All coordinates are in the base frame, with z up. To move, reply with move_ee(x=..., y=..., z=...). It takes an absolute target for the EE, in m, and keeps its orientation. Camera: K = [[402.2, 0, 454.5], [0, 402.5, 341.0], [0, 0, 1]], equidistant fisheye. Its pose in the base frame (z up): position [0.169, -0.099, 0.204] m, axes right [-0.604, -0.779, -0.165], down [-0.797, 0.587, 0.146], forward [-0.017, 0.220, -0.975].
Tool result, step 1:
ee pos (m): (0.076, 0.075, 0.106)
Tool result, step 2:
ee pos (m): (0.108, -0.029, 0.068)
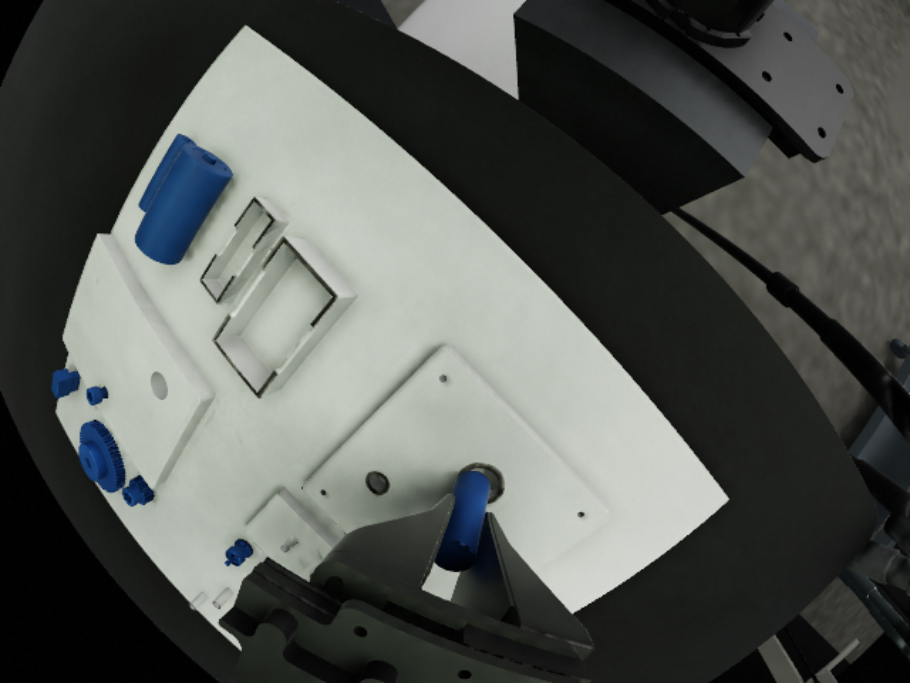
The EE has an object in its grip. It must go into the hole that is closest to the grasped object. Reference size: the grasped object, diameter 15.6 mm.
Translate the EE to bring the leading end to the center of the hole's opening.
move_ee(x=0.105, y=-0.031, z=0.066)

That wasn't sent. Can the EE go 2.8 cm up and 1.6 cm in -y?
move_ee(x=0.108, y=-0.045, z=0.096)
